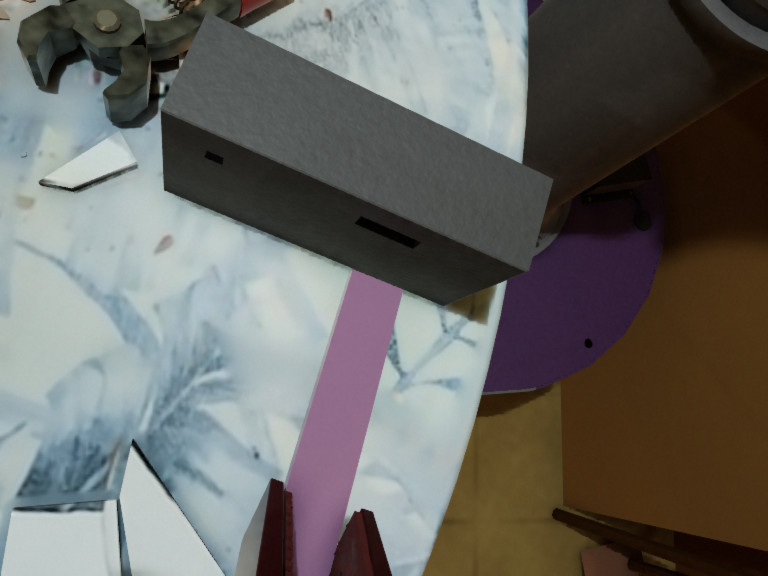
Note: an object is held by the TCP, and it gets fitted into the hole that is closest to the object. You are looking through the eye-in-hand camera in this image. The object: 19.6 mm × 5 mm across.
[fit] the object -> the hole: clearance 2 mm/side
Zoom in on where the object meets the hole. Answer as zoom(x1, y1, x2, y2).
zoom(230, 170, 530, 470)
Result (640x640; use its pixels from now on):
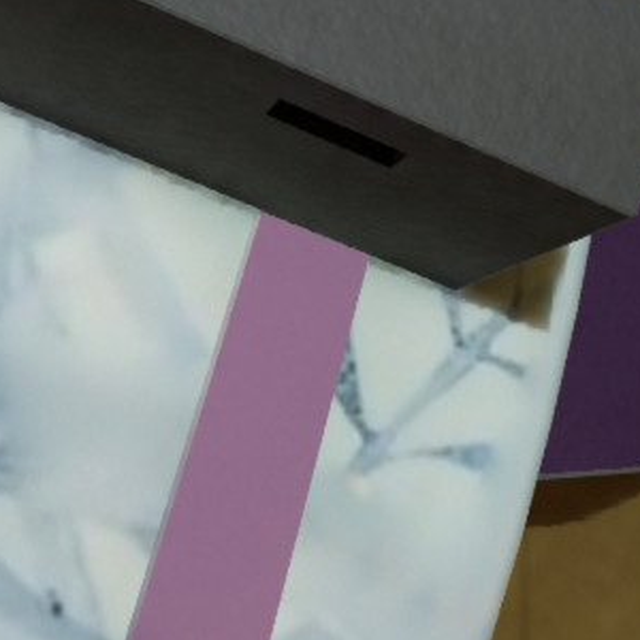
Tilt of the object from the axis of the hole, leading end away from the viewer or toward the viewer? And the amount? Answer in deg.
away, 10 deg
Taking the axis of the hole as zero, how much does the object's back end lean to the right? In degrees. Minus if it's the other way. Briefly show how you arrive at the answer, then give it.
Leading end at x=311, y=238
50 mm back along its center line: x=230, y=524
If it were straight, that would be at x=212, y=529
The difference has a component of 15.4 px to the right
At about 6.53 px/mm, that's 15.4 / 6.53 = 2.4 mm
Its back end leans asin(2.4 / 50) = 3° that way, so its leading end points to the left
So: 3
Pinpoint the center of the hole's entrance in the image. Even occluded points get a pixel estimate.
x=336, y=134
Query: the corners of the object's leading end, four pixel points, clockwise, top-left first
x=261, y=211, x=369, y=254, x=358, y=265, x=252, y=222
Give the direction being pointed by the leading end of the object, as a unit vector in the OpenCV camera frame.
[0.24, -0.86, 0.45]
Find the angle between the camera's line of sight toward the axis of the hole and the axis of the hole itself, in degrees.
69 deg
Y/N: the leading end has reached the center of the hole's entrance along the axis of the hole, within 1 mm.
no
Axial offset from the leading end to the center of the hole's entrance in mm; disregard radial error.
17.8 mm
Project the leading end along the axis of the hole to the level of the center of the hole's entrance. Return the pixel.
x=343, y=144
